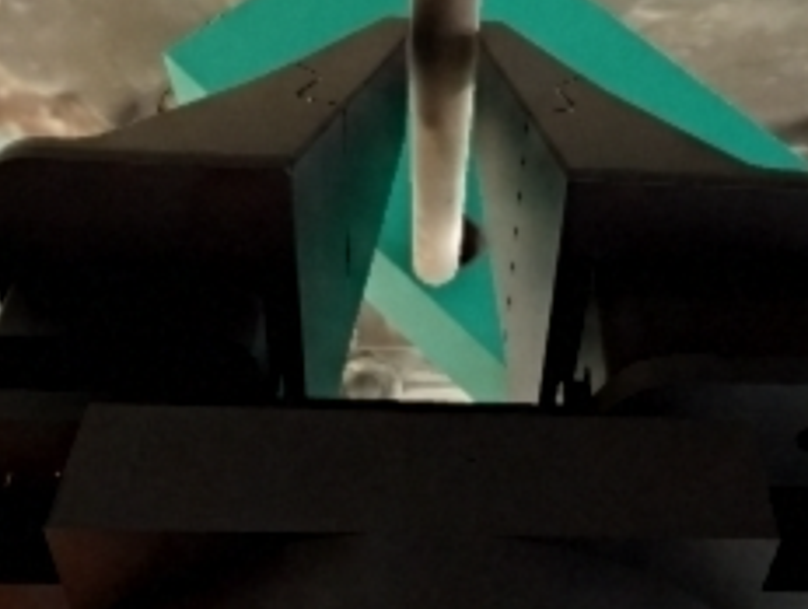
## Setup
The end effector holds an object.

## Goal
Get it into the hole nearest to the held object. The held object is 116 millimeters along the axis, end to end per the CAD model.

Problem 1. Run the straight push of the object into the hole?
No. Tilt the object's back end 5 deg further from the camera, pivoting on its leading end. Shift the object 3.7 mm to the right and 9.9 mm further from the camera. Then guide it straight in.
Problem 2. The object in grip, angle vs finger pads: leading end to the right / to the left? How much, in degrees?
0 deg
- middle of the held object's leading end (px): (435, 266)
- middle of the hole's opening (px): (452, 240)
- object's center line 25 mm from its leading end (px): (437, 222)
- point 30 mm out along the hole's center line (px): (457, 175)
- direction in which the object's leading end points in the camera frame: [-0.10, 0.46, 0.88]
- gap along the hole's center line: 5.6 mm
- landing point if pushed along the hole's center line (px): (435, 277)
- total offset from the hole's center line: 10.6 mm
